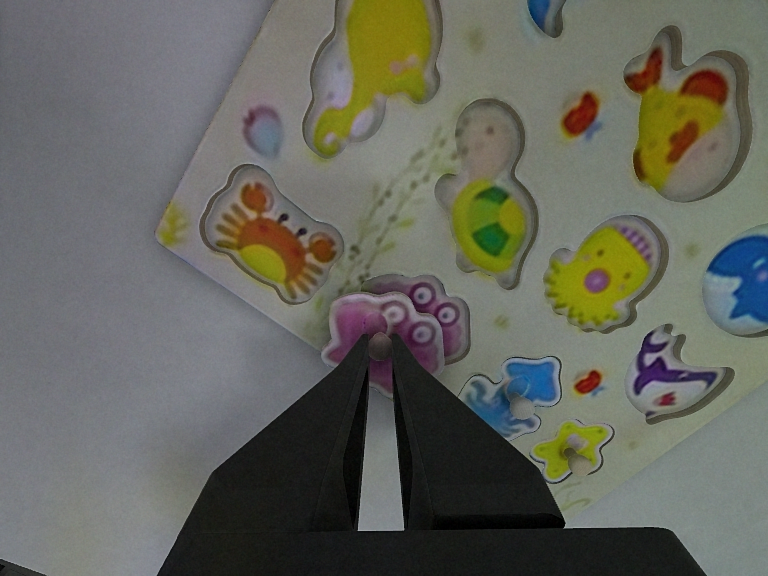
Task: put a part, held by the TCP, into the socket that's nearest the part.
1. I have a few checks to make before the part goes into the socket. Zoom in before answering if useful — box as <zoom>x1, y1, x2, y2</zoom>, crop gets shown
<zoom>200, 120, 550, 470</zoom>
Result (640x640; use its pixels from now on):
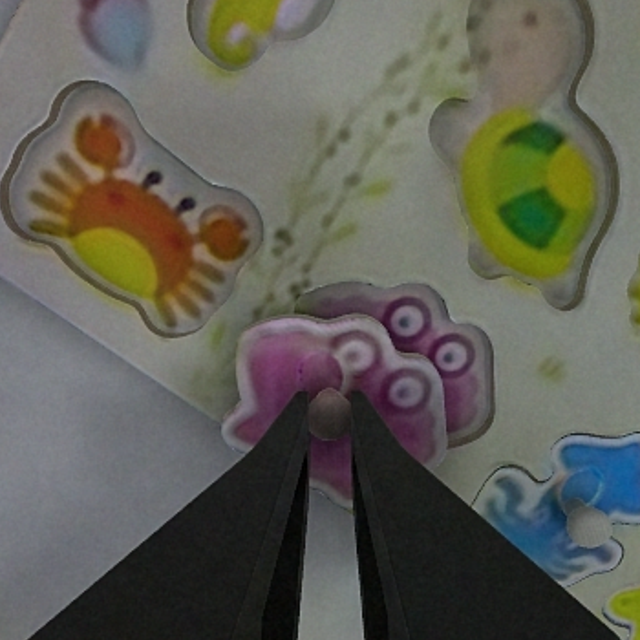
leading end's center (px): [336, 405]
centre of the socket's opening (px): [390, 376]
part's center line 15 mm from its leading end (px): [338, 436]
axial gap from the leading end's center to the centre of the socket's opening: 3.4 mm
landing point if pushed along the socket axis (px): [336, 399]
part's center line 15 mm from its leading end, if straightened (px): [338, 436]

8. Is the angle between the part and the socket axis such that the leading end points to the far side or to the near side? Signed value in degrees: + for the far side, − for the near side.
0

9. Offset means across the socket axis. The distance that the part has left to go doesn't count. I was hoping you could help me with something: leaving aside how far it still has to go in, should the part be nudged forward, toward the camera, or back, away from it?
forward

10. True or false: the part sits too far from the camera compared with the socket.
True
